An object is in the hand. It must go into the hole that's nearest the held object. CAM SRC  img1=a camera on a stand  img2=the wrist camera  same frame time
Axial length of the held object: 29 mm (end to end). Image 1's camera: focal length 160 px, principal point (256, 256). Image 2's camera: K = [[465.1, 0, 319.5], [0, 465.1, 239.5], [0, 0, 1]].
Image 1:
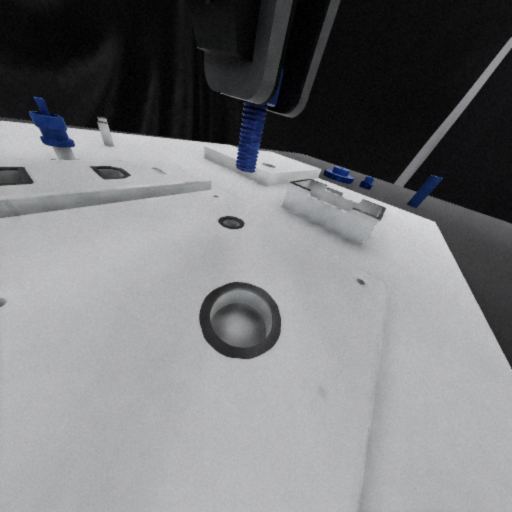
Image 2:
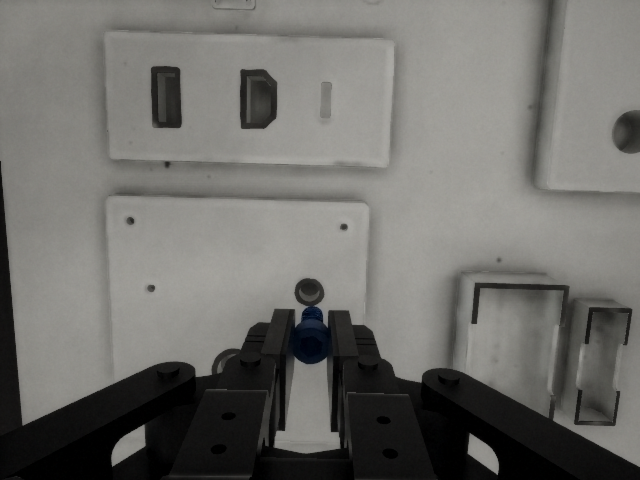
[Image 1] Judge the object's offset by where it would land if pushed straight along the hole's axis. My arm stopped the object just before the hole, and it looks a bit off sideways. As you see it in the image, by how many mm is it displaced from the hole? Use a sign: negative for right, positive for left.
-2.7 mm
